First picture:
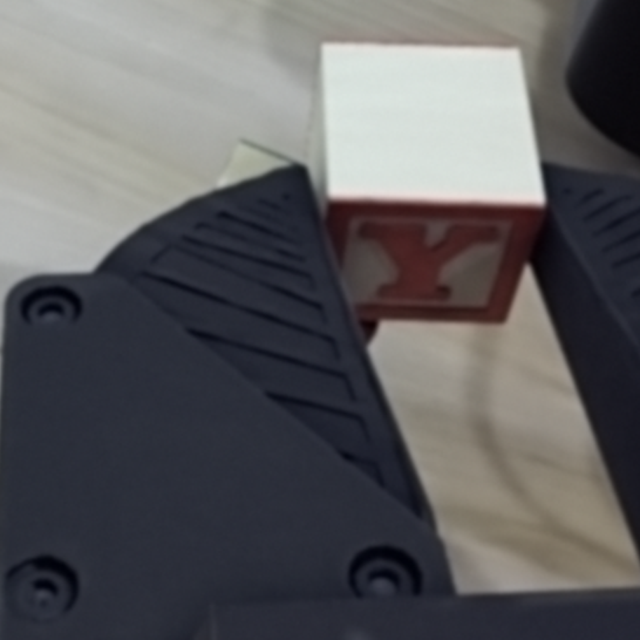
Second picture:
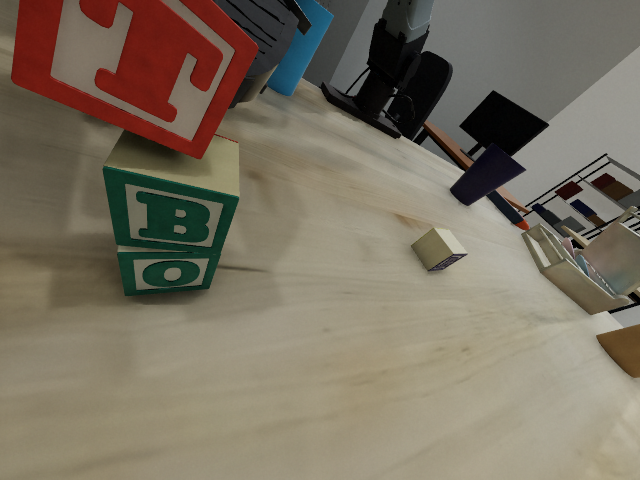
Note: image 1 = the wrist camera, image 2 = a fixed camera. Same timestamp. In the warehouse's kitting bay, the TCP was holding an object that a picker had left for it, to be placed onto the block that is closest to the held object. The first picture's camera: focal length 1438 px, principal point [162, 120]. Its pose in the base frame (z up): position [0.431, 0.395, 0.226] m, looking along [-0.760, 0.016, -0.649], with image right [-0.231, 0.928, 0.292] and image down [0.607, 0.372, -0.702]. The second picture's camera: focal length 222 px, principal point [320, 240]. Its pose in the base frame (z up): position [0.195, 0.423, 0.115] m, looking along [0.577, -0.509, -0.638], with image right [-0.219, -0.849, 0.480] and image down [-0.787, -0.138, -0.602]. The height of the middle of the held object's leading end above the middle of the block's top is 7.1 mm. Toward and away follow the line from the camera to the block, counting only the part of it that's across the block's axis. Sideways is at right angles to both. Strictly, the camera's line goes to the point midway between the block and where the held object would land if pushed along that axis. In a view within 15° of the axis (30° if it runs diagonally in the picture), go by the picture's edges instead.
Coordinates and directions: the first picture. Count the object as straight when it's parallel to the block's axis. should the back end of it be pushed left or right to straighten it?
right

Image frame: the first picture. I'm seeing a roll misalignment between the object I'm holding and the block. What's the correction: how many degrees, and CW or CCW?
12.9° CW

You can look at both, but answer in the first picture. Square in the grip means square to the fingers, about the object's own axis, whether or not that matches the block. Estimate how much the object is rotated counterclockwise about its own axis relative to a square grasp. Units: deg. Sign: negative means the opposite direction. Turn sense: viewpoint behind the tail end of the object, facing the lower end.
-5.1

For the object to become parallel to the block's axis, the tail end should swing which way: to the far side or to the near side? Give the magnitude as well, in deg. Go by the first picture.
Far side, 13.8°

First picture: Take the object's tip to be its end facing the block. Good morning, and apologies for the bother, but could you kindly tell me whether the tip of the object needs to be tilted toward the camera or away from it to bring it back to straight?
Toward
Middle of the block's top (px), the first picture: [305, 229]
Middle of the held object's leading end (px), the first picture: [400, 239]
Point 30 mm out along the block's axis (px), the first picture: [378, 95]
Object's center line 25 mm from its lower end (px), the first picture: [423, 137]
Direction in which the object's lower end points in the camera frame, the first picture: [0.00, 0.65, 0.76]
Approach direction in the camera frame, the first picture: [-0.29, 0.70, 0.65]
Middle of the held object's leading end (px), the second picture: [126, 102]
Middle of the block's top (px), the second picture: [187, 151]
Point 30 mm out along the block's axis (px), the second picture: [202, 24]
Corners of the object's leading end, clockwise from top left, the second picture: [42, 36], [182, 112], [200, 160], [10, 82]
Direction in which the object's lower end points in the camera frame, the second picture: [-0.63, 0.68, 0.37]
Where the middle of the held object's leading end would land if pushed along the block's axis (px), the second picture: [128, 129]
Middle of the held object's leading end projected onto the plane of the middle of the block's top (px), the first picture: [382, 268]
